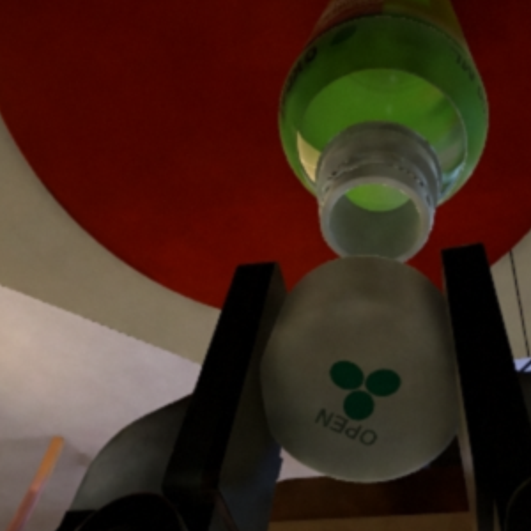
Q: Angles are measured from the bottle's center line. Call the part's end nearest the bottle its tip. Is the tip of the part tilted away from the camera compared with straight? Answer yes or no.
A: yes
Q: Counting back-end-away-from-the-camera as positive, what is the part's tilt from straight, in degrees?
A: -14 degrees
